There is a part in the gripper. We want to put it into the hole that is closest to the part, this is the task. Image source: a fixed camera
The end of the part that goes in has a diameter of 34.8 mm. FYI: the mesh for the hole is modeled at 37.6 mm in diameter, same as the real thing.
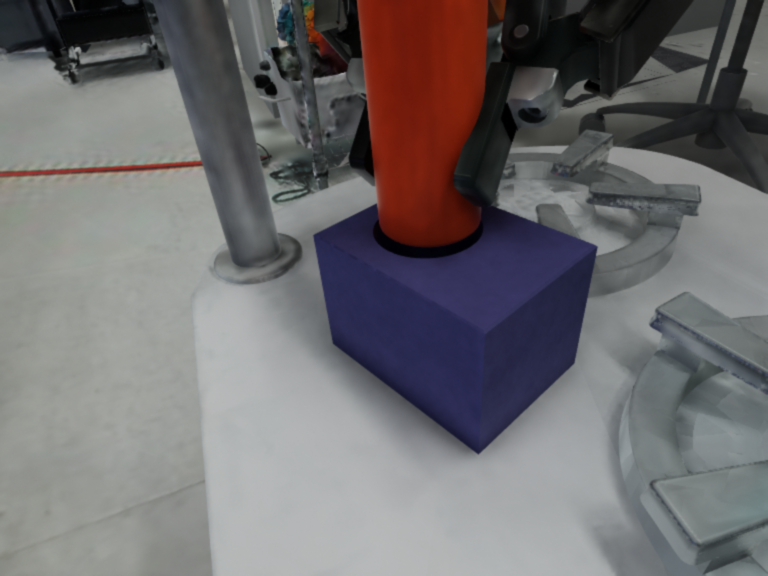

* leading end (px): [429, 221]
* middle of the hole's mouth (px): [427, 227]
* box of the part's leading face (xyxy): [379, 198, 480, 249]
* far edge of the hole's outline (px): [426, 201]
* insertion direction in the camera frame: [0.08, 0.80, 0.60]
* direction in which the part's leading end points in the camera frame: [0.08, 0.79, 0.60]
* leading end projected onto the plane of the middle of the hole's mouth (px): [429, 223]
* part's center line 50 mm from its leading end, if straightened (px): [425, 69]
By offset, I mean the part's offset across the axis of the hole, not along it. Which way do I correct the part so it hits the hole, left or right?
left
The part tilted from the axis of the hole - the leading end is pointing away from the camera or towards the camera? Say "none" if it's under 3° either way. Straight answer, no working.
none
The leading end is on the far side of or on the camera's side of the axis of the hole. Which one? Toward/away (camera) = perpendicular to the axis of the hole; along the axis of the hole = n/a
far side
